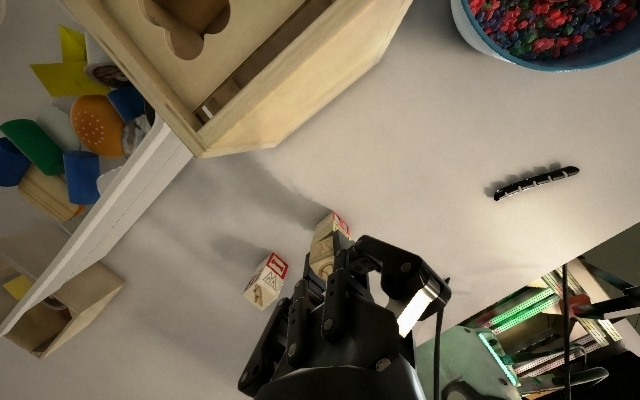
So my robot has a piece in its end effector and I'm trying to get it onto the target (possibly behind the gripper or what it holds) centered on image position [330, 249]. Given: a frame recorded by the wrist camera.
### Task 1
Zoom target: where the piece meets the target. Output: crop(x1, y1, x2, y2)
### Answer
crop(290, 200, 390, 300)
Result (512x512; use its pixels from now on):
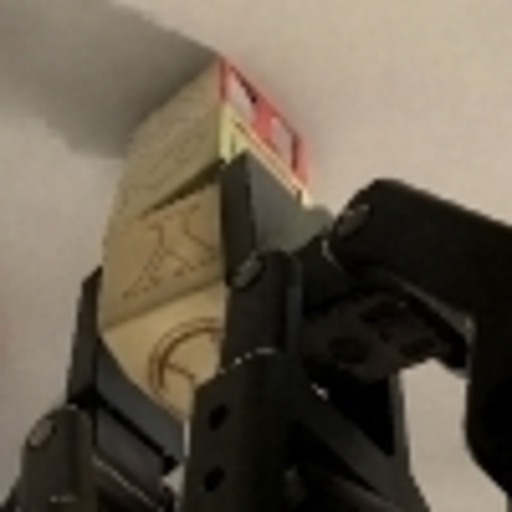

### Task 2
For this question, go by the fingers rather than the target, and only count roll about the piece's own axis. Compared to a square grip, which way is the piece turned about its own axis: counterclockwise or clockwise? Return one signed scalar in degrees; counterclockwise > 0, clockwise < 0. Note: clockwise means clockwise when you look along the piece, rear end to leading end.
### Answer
-16

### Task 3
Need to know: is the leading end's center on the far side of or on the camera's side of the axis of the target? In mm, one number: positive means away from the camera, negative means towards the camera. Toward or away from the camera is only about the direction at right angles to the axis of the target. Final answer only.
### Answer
-0.4

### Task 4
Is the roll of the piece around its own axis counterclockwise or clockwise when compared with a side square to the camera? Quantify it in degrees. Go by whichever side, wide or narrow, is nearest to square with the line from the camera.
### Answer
counterclockwise, 23°

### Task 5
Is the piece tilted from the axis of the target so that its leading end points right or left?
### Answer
left

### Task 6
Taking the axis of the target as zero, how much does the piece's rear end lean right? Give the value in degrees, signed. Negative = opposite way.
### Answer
4

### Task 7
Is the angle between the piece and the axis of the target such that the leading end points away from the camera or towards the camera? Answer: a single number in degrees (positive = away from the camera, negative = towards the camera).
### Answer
-3

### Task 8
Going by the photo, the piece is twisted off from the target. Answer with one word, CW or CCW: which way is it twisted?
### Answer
CW

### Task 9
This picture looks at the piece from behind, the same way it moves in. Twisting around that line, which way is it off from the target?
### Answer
Clockwise.

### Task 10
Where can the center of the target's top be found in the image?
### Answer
(208, 254)

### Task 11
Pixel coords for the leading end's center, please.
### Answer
(209, 259)

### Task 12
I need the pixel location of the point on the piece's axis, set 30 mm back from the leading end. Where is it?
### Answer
(216, 361)

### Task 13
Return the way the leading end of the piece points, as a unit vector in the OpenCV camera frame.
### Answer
[0.01, -0.34, 0.94]

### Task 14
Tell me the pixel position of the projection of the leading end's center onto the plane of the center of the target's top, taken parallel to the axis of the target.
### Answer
(209, 253)
